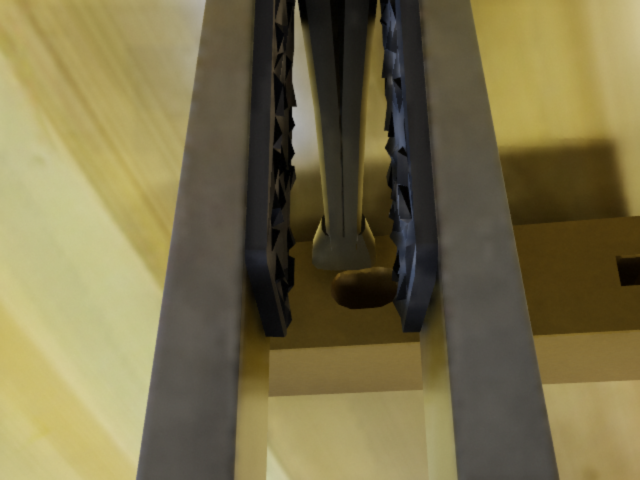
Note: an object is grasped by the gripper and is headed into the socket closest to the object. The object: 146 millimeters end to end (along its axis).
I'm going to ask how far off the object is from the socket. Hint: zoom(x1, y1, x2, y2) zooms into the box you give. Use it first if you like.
zoom(240, 120, 490, 370)
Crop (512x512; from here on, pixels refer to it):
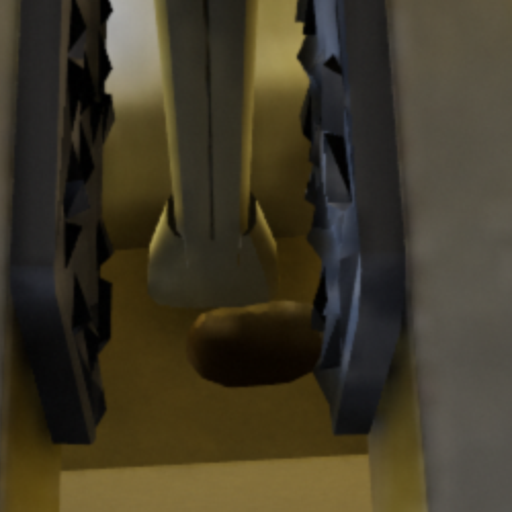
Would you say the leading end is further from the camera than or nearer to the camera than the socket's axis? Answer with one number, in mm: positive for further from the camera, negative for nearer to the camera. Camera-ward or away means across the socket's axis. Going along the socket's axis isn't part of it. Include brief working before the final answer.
Leading end at (213, 292), socket at (258, 343)
Gap along the axis ≈ 3.4 mm
Pushed straight in, it lands at (218, 305)
Its miss has a component of 49.0 px further from the camera
Scale that way ≈ 9.09 px/mm
Offset = 49.0 / 9.09 = 5.4 mm
=> 5.4
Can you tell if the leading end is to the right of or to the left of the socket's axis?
left
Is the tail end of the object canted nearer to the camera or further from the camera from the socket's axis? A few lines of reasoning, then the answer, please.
Leading end at (213, 292)
30 mm back along its center line: (209, 84)
If it were straight, that would be at (160, 149)
The difference has a component of 50.5 px further from the camera
At about 10.23 px/mm, that's 50.5 / 10.23 = 4.9 mm
Its tail end leans asin(4.9 / 30) = 9° that way, so its leading end points nearer to the camera
=> further
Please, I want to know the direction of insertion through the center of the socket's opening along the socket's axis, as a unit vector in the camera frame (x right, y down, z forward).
[0.17, 0.42, 0.89]
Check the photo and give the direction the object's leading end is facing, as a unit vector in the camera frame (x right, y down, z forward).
[0.04, 0.61, 0.79]
